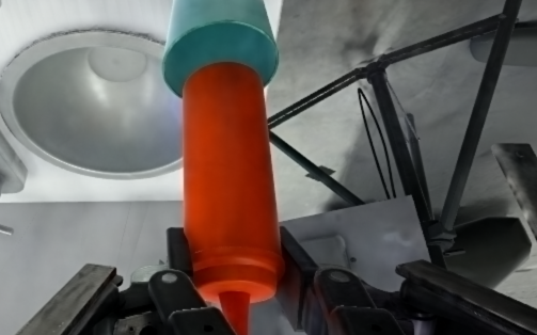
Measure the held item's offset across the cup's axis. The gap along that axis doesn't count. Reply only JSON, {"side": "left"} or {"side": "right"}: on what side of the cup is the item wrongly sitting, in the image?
{"side": "right"}

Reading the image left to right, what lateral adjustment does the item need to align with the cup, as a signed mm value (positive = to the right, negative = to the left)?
-0.9 mm

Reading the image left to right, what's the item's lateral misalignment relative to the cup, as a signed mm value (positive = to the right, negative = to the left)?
+0.9 mm

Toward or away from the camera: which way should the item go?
Toward the camera

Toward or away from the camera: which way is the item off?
Away from the camera

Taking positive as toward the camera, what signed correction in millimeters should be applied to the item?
+11.4 mm
